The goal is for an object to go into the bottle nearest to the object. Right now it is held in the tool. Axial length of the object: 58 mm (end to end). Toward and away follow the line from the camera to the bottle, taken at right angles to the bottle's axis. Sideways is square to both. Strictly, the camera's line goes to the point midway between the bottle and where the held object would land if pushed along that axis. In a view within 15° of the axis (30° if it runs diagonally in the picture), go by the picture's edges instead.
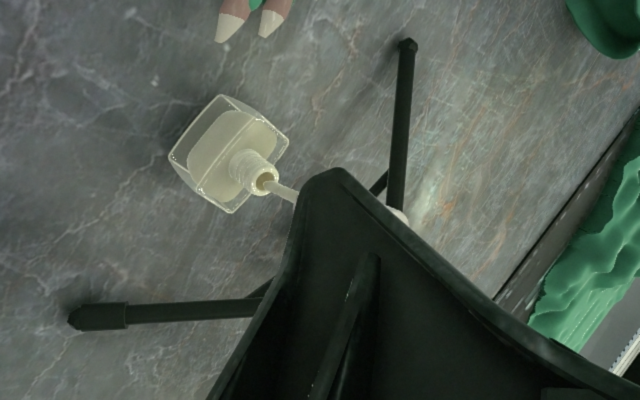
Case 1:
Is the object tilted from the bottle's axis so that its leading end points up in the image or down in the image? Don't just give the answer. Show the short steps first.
Leading end at (266, 183)
10 mm back along its center line: (282, 191)
If it were straight, that would be at (282, 195)
The difference has a component of 3.7 px up in the image
At about 3.15 px/mm, that's 3.7 / 3.15 = 1.2 mm
Its back end leans asin(1.2 / 10) = 7° that way, so its leading end points down in the image
So: Down

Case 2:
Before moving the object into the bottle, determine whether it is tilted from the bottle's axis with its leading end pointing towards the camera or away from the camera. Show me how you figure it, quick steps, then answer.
If it were straight, the object would be seen about 40° from end-on
It's seen about 35° from end-on
Its back end leans 40 - 35 = 5° towards the camera, so its leading end points away from the camera
So: Away

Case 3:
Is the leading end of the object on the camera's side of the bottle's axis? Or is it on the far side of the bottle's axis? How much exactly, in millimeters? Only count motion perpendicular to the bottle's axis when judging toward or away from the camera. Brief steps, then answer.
Leading end at (266, 183), bottle at (265, 181)
Gap along the axis ≈ 1.2 mm
Pushed straight in, it lands at (264, 182)
Its miss has a component of 0.4 px towards the camera
Scale that way ≈ 2.33 px/mm
Offset = 0.4 / 2.33 = 0.2 mm
So: 0.2 mm to the camera's side
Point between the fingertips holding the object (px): (379, 196)
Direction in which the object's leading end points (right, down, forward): [-0.60, -0.27, 0.75]
